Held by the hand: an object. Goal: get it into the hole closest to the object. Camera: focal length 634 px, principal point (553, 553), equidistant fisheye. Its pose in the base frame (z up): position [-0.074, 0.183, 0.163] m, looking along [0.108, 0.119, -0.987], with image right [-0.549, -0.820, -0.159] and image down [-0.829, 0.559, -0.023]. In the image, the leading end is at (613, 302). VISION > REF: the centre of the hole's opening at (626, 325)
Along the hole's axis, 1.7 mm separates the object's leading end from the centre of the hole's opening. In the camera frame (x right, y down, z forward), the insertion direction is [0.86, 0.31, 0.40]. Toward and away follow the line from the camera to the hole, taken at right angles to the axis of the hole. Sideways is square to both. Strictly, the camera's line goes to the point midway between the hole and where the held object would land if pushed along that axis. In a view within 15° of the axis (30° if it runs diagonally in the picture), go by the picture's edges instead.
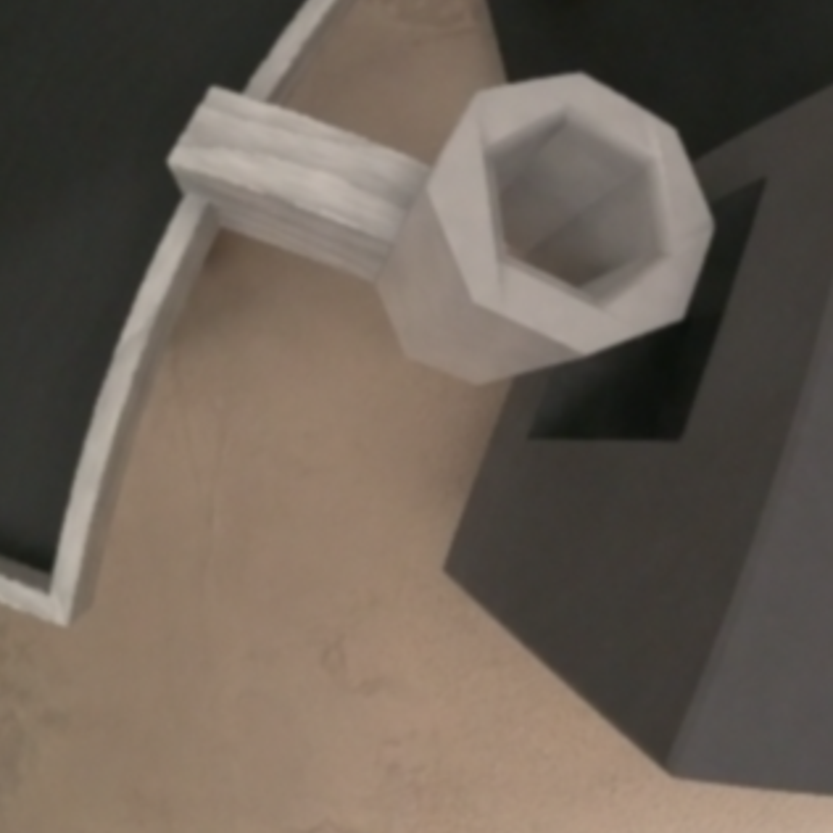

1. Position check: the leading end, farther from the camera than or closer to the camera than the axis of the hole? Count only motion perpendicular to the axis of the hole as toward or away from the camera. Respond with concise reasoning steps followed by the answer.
Leading end at (613, 302), hole at (626, 325)
Gap along the axis ≈ 1.7 mm
Pushed straight in, it lands at (623, 307)
Its miss has a component of 11.2 px farther from the camera
Scale that way ≈ 2.63 px/mm
Offset = 11.2 / 2.63 = 4.3 mm
Answer: farther
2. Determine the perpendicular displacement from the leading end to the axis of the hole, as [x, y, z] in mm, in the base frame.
[-3.4, 1.8, 2.7]
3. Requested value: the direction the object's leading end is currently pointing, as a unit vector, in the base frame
[-0.68, -0.49, -0.55]
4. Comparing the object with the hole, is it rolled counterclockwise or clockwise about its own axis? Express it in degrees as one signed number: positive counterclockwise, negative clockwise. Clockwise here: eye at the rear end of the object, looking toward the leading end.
-1
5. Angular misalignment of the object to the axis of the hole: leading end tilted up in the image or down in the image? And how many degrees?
0°
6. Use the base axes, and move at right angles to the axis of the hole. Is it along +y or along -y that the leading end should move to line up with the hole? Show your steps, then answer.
Move down in the image ≈ 2.1 mm, along [-0.37, 0.87, -0.31]
Move farther from the camera ≈ -4.2 mm, along [0.63, -0.01, -0.78]
y: 2.1 × 0.87 + -4.2 × -0.01 = 1.9 mm
Answer: +y
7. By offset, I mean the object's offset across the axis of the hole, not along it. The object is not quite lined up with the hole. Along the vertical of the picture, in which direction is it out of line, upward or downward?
Upward
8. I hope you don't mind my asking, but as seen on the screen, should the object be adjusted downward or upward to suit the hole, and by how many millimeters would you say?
Downward, 2.1 mm
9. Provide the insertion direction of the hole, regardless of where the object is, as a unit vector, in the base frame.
[-0.68, -0.49, -0.54]
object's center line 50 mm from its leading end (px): (271, 151)
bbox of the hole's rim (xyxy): [525, 174, 768, 441]
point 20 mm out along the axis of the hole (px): (492, 258)
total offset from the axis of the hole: 4.7 mm
